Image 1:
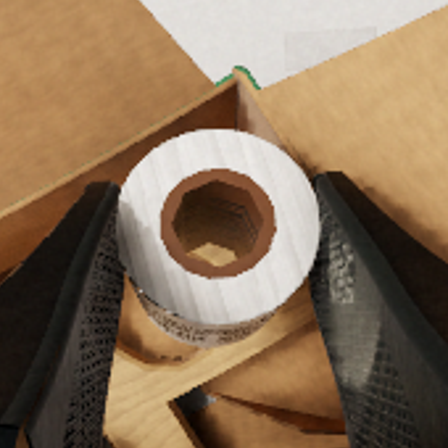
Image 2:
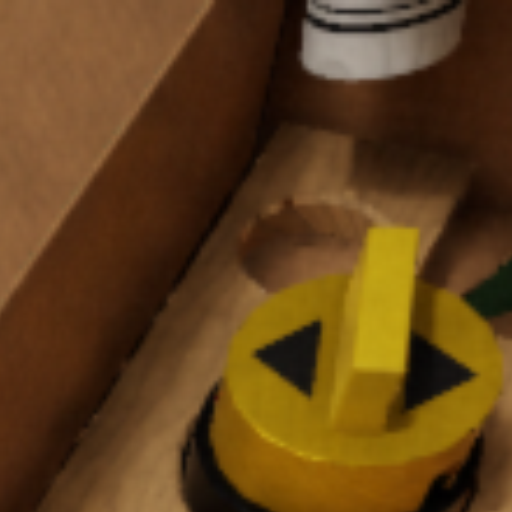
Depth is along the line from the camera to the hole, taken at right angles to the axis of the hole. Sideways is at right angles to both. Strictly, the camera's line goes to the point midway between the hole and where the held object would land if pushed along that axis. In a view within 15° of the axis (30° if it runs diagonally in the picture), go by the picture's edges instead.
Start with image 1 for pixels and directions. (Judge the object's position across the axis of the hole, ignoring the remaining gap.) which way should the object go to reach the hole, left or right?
left

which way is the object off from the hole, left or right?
right

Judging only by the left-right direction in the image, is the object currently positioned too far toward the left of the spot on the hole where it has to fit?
No

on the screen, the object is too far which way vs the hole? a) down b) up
b

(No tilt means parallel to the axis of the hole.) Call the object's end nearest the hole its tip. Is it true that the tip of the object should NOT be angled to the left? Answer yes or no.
yes

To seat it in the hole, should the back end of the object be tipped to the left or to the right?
left

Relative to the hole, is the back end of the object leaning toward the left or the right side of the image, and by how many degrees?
Toward the right side, 3 degrees

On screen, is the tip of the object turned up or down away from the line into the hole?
down
